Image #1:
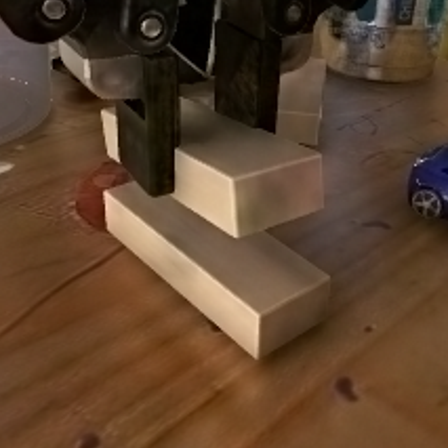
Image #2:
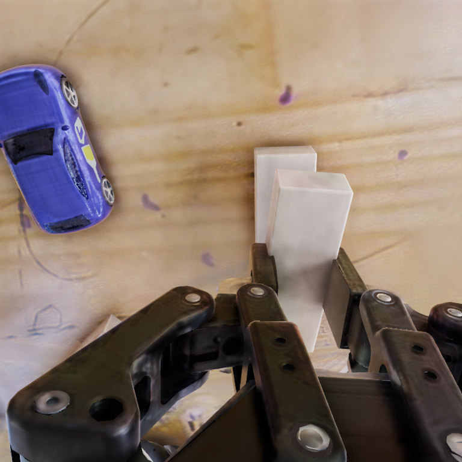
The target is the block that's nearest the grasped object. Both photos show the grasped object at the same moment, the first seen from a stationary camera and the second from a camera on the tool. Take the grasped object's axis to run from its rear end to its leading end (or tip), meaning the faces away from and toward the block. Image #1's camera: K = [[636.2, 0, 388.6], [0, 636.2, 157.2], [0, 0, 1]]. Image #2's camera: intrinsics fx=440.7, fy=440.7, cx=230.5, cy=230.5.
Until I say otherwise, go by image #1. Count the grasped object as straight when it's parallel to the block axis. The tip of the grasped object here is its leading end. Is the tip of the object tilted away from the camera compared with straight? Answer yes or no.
no

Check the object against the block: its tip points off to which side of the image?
Right

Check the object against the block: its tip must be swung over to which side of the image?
Left

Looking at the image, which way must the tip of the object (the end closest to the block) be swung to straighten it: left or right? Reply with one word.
left

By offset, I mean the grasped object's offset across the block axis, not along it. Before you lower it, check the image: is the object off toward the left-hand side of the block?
Yes

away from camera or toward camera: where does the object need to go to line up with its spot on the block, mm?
away from camera, 1 mm

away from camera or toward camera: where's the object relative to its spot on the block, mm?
toward camera, 1 mm

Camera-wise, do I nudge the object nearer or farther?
farther

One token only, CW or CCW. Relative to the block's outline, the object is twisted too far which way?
CW

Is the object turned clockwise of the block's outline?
Yes.
